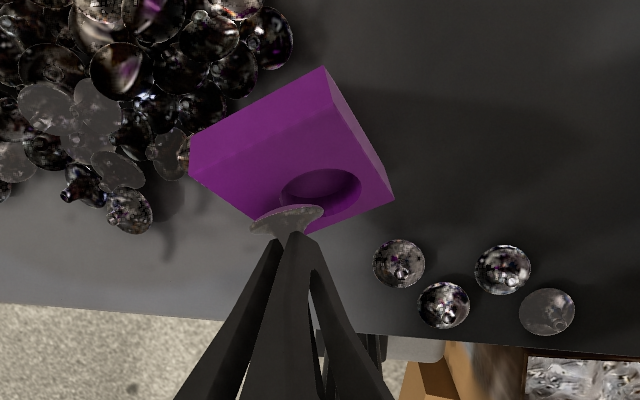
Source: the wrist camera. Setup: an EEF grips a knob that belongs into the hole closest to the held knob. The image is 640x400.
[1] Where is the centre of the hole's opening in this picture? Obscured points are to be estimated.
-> (321, 195)

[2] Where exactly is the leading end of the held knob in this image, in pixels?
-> (283, 208)

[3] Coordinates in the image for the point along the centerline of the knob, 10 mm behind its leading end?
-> (290, 232)

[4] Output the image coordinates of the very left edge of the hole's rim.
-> (279, 201)

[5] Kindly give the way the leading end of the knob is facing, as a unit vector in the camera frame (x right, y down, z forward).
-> [-0.27, -0.94, 0.22]

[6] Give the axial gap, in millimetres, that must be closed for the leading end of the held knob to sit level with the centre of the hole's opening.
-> 4.4 mm

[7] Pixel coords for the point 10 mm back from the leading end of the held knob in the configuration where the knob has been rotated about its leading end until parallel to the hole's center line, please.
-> (286, 230)

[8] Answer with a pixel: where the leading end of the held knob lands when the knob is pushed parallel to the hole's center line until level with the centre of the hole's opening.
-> (282, 199)

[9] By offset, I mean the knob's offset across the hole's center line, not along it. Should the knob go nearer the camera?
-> No

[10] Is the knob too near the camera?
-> Yes

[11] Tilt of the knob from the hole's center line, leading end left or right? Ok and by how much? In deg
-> left, 6°

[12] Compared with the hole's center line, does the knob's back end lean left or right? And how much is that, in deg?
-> right, 6°

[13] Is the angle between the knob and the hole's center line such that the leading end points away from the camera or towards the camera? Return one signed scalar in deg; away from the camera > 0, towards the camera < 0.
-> -21

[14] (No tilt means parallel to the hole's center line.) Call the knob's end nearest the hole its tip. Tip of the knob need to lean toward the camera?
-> No
